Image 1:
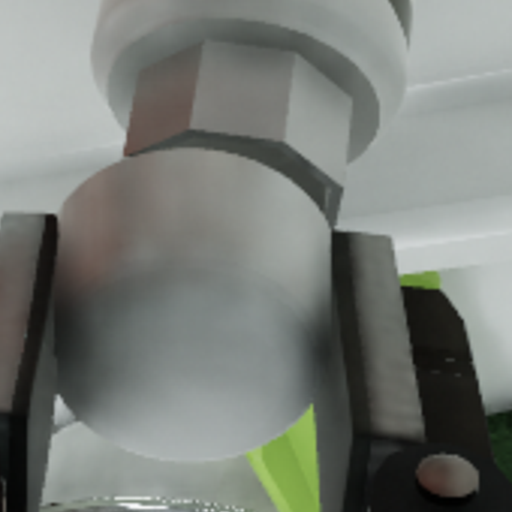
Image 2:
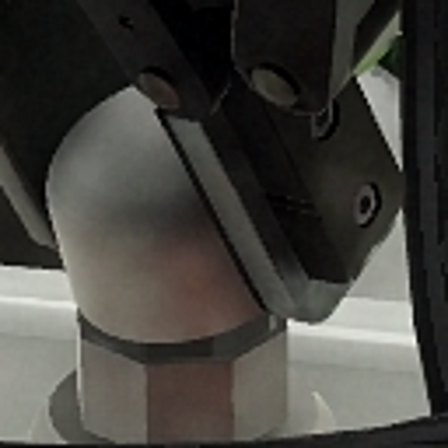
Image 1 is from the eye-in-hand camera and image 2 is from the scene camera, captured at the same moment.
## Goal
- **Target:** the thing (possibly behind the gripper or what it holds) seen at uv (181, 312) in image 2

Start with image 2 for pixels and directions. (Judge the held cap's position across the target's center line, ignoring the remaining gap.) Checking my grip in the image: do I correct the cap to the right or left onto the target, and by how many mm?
Left, 2.4 mm
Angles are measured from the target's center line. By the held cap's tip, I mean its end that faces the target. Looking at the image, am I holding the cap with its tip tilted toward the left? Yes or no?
No
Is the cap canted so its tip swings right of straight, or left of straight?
Right
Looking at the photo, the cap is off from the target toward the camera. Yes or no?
Yes
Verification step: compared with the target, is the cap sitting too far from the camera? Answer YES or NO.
NO
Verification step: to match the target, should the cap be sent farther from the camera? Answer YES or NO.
YES
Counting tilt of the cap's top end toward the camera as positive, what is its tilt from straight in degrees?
12°
